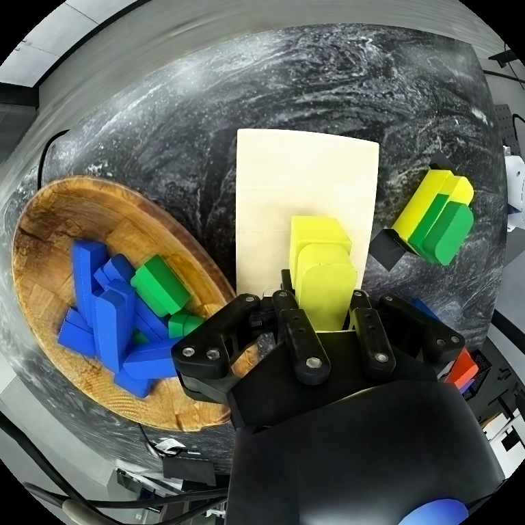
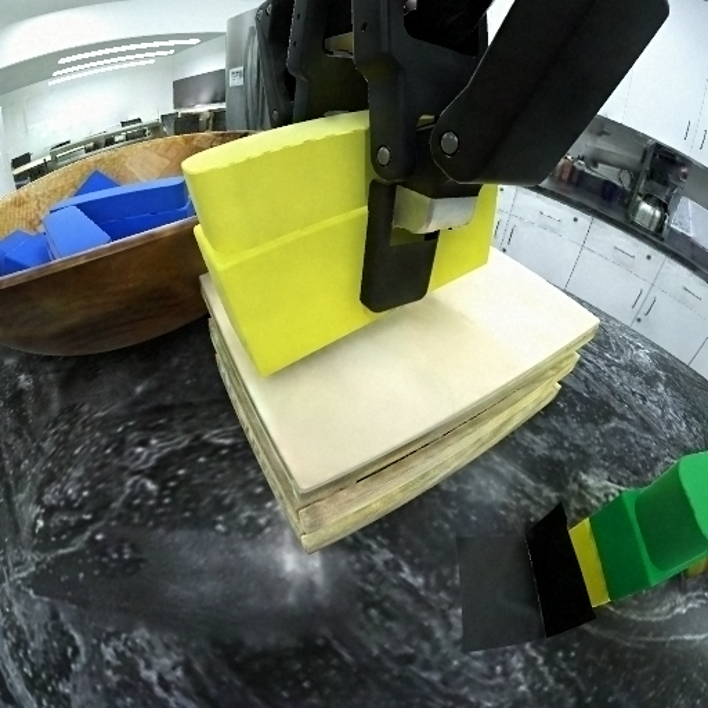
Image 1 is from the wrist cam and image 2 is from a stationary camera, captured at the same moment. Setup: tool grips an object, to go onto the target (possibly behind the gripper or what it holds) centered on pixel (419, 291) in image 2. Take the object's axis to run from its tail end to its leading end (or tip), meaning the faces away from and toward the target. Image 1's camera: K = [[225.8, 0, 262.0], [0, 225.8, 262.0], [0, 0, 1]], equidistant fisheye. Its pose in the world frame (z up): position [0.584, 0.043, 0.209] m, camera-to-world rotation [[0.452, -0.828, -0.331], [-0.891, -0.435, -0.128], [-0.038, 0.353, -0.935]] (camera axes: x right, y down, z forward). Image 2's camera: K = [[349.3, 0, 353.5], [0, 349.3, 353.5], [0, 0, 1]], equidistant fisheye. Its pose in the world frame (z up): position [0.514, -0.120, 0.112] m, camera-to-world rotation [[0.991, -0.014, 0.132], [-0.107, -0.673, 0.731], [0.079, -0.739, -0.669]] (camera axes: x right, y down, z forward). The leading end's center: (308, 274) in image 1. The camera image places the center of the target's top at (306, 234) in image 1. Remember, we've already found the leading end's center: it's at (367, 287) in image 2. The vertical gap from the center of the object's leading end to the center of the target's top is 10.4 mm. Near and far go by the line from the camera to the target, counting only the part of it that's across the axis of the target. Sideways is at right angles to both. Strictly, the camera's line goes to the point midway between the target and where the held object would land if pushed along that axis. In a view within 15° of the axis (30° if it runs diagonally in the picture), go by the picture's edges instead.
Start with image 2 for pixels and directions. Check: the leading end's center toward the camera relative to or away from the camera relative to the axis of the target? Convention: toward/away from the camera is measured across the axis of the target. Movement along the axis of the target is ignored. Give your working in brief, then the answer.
Image 2: leading end at (367, 287), target at (419, 291)
Image 1: leading end at (308, 274), target at (306, 234)
Let g be the gap along the axis, d the offset away from image 2's camera, and s the offset to the right in image 2
s ≈ -19.7 mm
In image 2 it looks -2.6 mm out along the axis: 0.87 g + 0.5 d + 0.04 s = -2.6
In image 1 it looks 27.2 mm out along the axis: 0.28 g - 0.94 d - 0.2 s = 27.2
Solving: g = 10.4 mm, d = -21.7 mm
Answer: Toward
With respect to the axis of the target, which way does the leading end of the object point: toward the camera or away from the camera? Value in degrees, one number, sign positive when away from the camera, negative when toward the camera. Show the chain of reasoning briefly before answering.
If it were straight, the object would be seen about 59° from end-on
It's seen about 53° from end-on
Its tail end leans 59 - 53 = 6° toward the camera, so its leading end points away from the camera
Answer: 6
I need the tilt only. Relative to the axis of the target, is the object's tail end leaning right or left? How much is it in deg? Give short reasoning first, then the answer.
Leading end at (367, 287)
50 mm back along its center line: (355, 147)
If it were straight, that would be at (384, 145)
The difference has a component of 25.4 px left
At about 3.5 px/mm, that's 25.4 / 3.5 = 7.3 mm
Its tail end leans asin(7.3 / 50) = 8° that way, so its leading end points right
Answer: Left, 8 degrees
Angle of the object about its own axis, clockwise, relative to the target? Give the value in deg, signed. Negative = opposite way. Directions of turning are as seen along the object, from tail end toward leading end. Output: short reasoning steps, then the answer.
Across its leading end, its midline runs from (243, 347) to (460, 246)
Matched to the target, that would run from (242, 345) to (463, 247)
So it's rolled about 2° counterclockwise
Answer: -2
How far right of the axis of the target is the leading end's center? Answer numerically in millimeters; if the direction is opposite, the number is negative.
-19.7
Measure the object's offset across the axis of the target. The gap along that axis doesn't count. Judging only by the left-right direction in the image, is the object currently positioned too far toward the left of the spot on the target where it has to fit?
Yes
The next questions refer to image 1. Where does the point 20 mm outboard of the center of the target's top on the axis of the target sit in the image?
(310, 241)
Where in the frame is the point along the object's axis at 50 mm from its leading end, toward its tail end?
(317, 320)
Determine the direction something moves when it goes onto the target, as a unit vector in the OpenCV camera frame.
[0.04, -0.35, 0.93]
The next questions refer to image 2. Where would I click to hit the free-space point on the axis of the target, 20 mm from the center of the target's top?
(428, 248)
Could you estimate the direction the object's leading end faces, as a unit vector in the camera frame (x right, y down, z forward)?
[0.09, 0.67, 0.74]
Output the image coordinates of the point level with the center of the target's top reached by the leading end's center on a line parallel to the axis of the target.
(364, 311)
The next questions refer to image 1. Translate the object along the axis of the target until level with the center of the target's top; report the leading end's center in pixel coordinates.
(306, 269)
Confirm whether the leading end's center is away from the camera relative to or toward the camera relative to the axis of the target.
Away
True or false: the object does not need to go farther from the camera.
True
